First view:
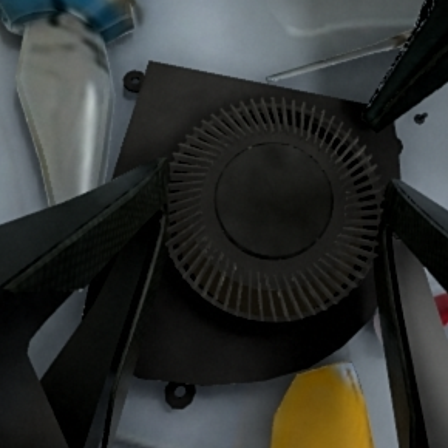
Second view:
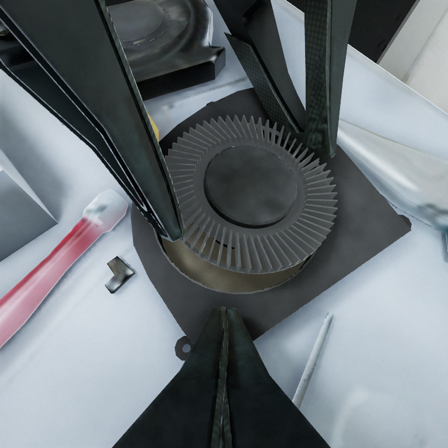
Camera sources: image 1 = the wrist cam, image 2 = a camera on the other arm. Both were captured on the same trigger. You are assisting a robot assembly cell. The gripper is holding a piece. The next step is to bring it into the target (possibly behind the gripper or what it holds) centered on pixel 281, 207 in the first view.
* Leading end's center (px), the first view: (273, 201)
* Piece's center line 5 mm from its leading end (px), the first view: (274, 196)
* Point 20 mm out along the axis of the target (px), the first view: (300, 191)
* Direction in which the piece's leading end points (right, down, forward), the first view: [-0.05, 0.38, 0.92]
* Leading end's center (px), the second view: (248, 190)
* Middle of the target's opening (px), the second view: (238, 207)
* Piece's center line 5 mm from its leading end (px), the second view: (251, 181)
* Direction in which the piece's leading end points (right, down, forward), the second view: [-0.15, 0.45, 0.88]
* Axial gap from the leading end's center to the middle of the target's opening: 8.1 mm
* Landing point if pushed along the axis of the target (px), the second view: (246, 201)
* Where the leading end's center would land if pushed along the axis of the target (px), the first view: (267, 207)

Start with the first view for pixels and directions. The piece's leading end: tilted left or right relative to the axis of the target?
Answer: Right

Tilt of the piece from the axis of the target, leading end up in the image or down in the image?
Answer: Down

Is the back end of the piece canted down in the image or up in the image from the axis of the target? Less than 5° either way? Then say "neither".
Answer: neither

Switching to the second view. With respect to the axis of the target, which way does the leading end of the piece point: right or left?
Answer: Left

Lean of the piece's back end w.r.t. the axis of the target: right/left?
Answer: Right

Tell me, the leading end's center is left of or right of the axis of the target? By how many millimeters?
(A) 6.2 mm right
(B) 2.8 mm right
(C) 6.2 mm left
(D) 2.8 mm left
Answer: B

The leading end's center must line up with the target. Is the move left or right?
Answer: Left
